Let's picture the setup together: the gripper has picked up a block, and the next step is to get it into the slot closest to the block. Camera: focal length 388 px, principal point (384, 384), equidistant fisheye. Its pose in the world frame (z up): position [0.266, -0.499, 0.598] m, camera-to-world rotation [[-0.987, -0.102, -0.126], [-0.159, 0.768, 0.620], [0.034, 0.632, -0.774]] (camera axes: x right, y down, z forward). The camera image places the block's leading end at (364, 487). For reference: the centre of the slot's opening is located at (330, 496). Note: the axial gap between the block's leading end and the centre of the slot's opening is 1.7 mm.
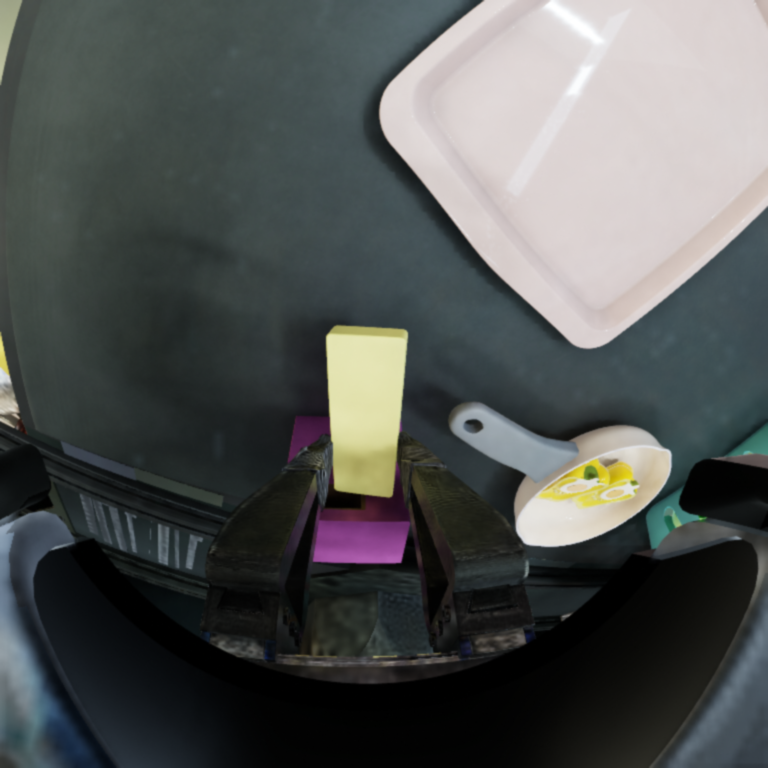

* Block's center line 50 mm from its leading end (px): (365, 394)
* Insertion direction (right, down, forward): [-0.06, 0.77, 0.63]
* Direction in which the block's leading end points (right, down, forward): [-0.04, 0.85, 0.53]
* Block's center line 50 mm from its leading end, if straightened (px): (368, 405)
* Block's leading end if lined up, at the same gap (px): (330, 494)
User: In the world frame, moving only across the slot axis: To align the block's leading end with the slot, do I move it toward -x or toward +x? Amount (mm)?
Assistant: +x, 15.2 mm
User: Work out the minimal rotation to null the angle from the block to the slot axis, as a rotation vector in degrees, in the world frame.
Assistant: [-7, -1, -1]
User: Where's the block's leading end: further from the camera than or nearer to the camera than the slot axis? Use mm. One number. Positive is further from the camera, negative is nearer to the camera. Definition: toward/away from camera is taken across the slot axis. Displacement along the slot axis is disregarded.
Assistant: +3.5
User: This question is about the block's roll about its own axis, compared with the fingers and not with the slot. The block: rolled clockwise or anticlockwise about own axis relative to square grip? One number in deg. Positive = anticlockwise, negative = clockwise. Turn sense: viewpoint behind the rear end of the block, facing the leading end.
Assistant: -10
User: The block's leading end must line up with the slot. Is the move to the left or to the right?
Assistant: Left
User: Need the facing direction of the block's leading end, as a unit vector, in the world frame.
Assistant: [-0.12, 0.99, 0.12]
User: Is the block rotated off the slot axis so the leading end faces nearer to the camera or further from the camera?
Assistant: Nearer
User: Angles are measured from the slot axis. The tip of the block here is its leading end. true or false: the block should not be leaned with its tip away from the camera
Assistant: false
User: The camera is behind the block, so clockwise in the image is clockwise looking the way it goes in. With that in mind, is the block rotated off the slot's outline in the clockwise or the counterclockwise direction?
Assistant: It's rotated off in the clockwise direction.
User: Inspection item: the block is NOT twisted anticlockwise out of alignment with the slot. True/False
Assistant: True
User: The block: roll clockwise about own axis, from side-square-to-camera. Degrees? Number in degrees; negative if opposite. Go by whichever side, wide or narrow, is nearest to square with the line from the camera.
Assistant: +9
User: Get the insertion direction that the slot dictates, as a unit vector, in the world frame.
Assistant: [-0.10, 0.99, 0.00]
